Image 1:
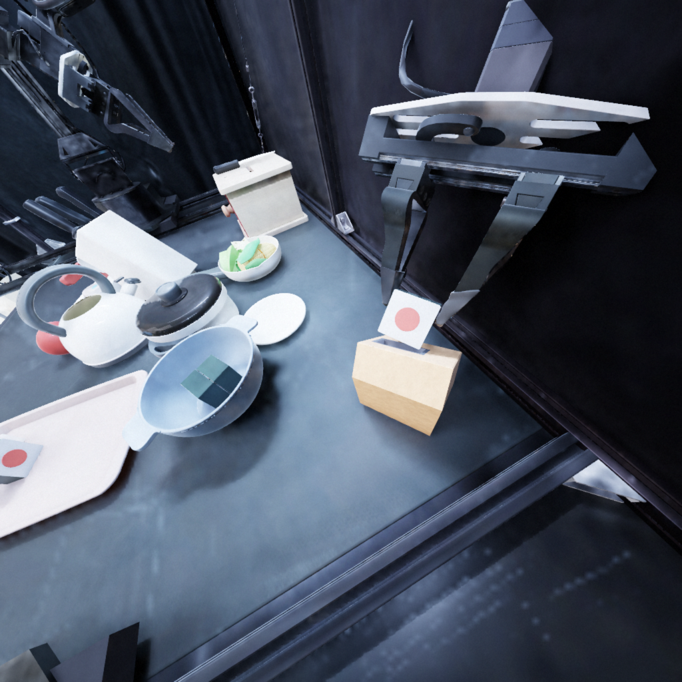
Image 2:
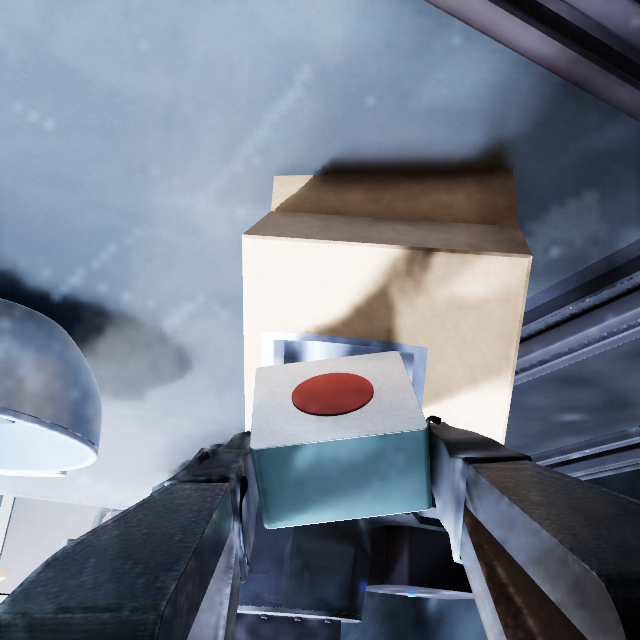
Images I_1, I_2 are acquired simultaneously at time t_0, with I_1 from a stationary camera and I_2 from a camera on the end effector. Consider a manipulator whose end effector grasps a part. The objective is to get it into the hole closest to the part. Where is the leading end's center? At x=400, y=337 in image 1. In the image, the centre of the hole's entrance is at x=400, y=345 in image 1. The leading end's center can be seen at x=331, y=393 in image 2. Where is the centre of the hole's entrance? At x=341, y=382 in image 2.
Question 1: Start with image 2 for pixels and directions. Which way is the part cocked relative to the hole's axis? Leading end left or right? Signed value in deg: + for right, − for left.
-13
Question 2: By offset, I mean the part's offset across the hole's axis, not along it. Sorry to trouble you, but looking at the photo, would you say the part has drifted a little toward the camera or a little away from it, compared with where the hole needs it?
away
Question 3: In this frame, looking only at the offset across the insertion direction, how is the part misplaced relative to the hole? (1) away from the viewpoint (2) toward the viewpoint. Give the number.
1
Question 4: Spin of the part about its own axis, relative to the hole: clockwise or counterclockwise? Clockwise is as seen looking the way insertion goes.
counterclockwise
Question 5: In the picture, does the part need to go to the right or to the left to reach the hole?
It needs to go to the right.
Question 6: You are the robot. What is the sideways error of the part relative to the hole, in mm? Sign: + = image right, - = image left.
-1.4 mm
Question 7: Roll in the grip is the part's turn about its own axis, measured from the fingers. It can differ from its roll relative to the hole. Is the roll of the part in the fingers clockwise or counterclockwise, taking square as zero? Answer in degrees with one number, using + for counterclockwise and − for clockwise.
+5
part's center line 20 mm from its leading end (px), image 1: x=410, y=315
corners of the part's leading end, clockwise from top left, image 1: x=377, y=331, x=383, y=327, x=422, y=344, x=419, y=350
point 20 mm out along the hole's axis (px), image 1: x=405, y=321
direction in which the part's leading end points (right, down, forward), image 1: [-0.30, 0.88, 0.36]
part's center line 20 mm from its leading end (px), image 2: x=337, y=437
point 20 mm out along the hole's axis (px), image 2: x=328, y=420
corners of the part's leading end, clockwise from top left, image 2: x=255, y=367, x=399, y=350, x=403, y=419, x=267, y=435
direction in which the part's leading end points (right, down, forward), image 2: [-0.05, -0.39, 0.92]
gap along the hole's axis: 6.3 mm
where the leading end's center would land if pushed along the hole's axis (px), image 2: x=335, y=382
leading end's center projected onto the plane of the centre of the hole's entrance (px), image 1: x=398, y=345
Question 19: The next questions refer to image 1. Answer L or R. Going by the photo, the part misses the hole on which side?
L
